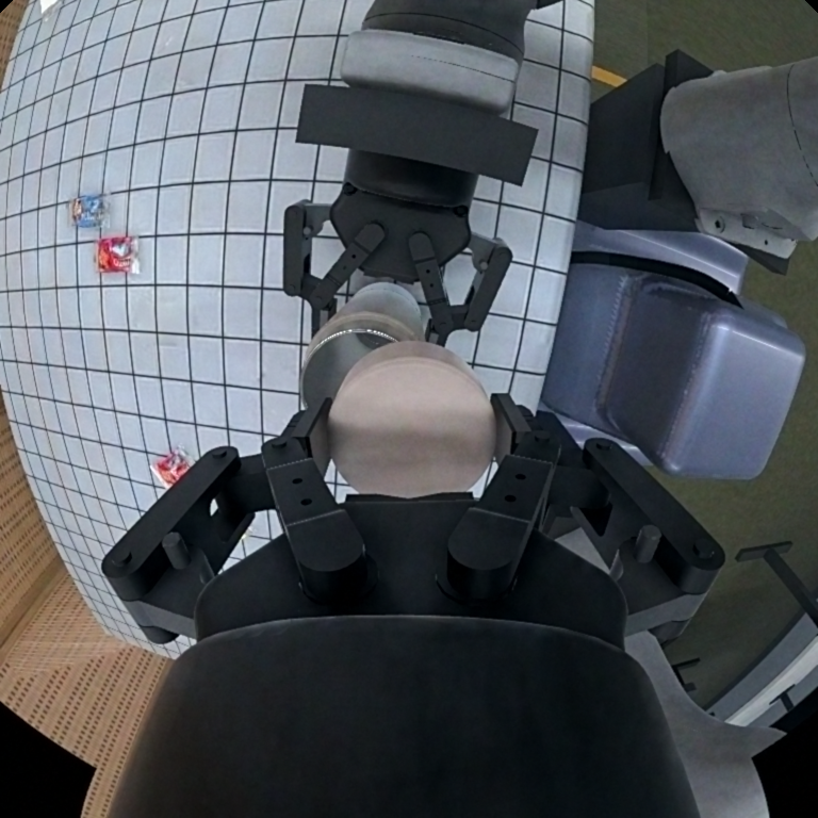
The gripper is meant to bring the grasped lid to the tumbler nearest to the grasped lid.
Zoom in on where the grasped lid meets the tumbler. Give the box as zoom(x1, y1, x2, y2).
zoom(190, 190, 560, 560)
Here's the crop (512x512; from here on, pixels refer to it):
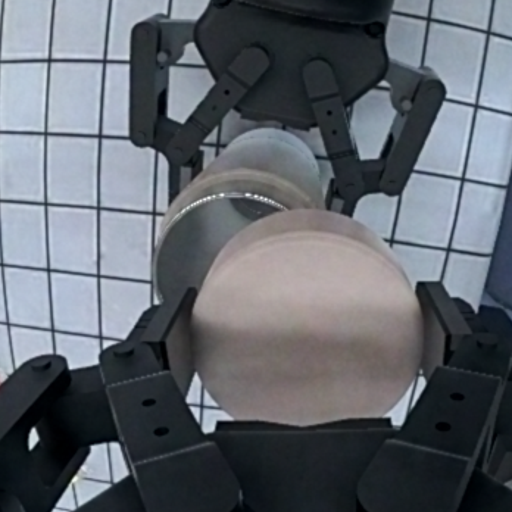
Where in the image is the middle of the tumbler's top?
(237, 278)
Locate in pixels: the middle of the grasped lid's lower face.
(306, 310)
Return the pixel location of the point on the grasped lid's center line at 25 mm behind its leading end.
(307, 348)
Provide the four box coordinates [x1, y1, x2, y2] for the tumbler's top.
[150, 191, 326, 356]
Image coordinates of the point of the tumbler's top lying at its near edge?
(246, 191)
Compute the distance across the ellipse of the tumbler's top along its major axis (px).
176 px
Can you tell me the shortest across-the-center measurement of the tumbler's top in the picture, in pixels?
163 px
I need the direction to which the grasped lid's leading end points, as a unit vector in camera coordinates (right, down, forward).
[0.00, -0.40, 0.92]
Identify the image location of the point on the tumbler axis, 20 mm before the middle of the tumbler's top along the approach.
(229, 303)
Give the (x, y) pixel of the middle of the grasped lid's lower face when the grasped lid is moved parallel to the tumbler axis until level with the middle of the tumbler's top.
(306, 297)
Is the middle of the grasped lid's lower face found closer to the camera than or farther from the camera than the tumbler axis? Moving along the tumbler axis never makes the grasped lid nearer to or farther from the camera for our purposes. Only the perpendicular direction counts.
farther
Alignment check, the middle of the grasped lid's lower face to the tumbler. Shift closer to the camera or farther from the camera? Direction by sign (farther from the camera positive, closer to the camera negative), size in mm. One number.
-4
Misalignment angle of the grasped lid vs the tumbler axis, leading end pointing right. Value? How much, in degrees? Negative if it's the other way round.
0
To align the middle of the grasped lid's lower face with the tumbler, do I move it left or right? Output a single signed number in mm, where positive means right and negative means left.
-23
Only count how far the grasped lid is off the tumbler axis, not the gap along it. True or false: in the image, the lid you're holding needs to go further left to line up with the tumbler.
True
